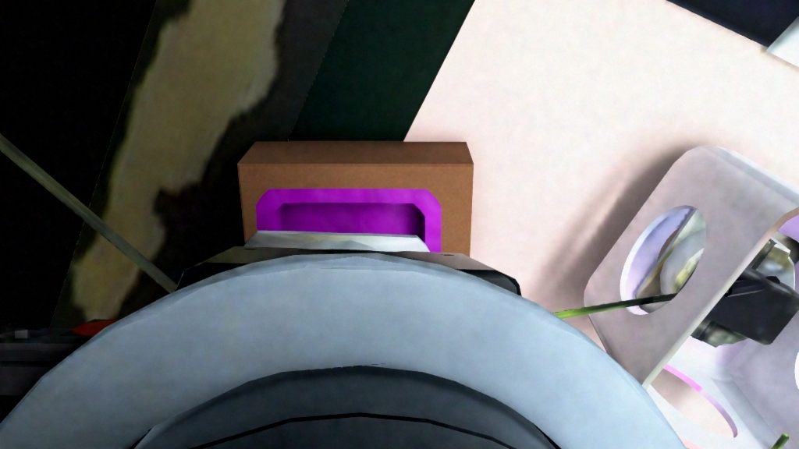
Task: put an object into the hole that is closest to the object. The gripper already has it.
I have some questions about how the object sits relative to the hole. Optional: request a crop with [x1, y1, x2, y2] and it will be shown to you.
[190, 129, 510, 449]
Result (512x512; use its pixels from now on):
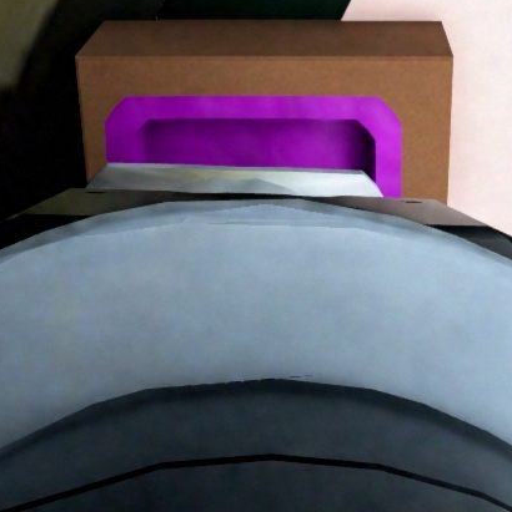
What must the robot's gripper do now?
Swing the object's back end 4° left, pivoting on its leading end. Turn it 4° counterclockwise, as seen from its back end. Move the object 2.1 mm right and 8.1 mm farther from the camera. Then slide it straight in.
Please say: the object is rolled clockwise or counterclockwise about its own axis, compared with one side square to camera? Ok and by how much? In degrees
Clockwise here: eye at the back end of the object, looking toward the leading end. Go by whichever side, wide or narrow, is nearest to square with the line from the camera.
1° counterclockwise
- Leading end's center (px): (233, 287)
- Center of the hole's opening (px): (256, 223)
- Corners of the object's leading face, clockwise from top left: (83, 158), (386, 167), (367, 403), (89, 399)
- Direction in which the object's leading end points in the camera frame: [-0.07, -0.36, 0.93]
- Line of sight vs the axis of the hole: 26°
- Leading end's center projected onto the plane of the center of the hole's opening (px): (252, 188)
